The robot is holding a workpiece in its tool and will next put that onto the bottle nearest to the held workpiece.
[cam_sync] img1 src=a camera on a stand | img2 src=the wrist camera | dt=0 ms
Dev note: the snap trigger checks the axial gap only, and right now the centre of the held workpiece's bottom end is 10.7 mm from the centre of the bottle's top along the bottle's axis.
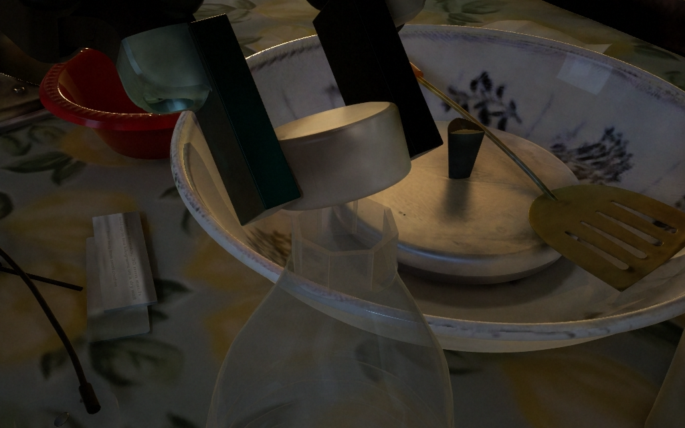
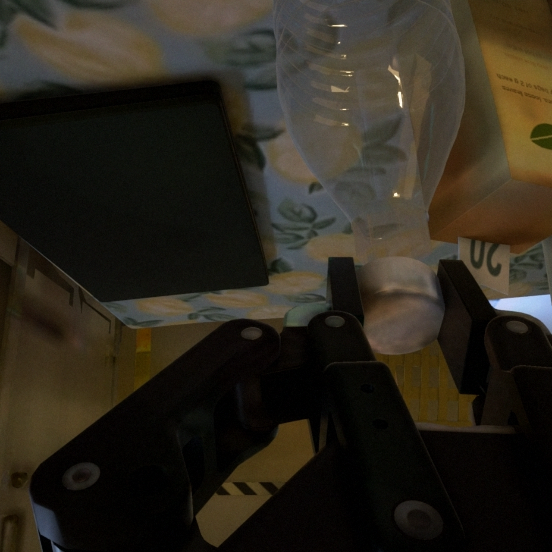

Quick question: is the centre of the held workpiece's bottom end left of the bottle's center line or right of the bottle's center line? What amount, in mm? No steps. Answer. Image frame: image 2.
Left, 2.1 mm

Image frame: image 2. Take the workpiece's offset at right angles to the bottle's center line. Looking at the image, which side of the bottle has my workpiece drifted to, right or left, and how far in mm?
Left, 2.1 mm

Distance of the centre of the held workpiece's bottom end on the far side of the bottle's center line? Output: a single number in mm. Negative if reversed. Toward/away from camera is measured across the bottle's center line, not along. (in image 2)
1.6

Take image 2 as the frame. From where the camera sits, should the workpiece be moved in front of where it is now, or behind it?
in front

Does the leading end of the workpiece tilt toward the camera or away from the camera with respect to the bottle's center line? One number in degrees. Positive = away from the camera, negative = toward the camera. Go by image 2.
25.6

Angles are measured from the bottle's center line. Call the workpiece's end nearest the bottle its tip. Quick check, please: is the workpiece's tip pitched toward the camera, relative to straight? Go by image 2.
No
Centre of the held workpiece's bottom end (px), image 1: (343, 187)
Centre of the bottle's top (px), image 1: (343, 223)
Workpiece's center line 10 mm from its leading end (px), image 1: (330, 139)
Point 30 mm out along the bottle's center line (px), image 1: (349, 93)
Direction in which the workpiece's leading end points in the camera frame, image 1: [0.26, 0.93, 0.26]
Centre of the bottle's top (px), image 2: (394, 254)
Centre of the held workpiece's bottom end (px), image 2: (391, 290)
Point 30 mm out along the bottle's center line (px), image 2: (407, 350)
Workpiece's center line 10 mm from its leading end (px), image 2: (395, 314)
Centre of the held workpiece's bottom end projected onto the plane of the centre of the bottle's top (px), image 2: (387, 257)
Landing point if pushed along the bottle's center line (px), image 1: (341, 230)

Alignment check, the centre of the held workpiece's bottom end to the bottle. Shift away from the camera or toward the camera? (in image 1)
Away

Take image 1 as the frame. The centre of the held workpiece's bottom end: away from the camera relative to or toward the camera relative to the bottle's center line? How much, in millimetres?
Toward, 2.6 mm
